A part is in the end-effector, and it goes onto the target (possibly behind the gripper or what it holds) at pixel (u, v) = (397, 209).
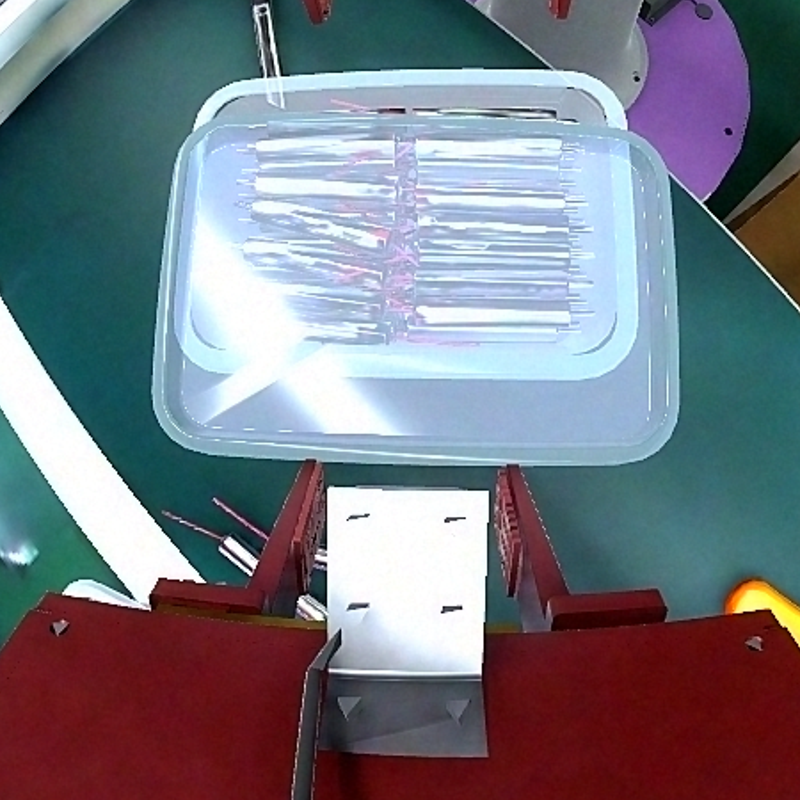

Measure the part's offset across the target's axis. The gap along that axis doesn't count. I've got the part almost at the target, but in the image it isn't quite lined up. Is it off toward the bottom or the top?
bottom
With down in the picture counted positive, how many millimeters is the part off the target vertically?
31 mm
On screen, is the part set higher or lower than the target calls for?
lower
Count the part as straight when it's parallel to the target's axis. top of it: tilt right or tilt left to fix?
left
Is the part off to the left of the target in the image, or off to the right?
It's off to the right.
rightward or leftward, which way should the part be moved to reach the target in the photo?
leftward
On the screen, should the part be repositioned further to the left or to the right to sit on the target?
It should be repositioned further to the left.
